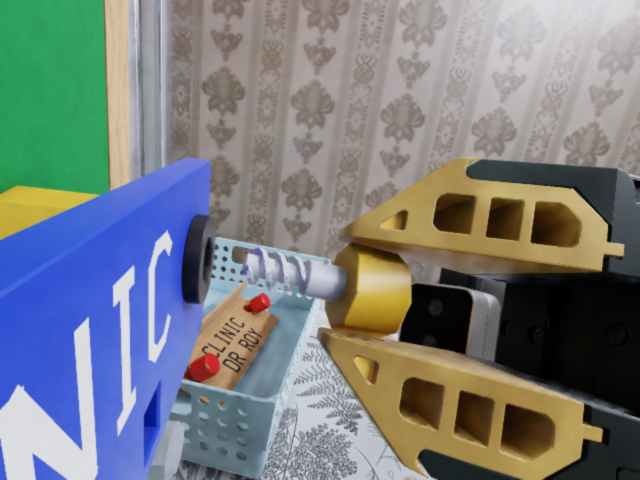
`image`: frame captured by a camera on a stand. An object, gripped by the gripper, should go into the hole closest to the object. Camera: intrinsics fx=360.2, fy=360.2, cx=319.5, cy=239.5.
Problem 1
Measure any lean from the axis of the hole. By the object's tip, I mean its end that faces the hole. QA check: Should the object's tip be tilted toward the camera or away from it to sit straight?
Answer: The tip should be tilted 8° away from the camera.
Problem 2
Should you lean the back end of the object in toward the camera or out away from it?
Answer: toward
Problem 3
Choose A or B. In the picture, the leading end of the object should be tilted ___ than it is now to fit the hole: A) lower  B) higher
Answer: A
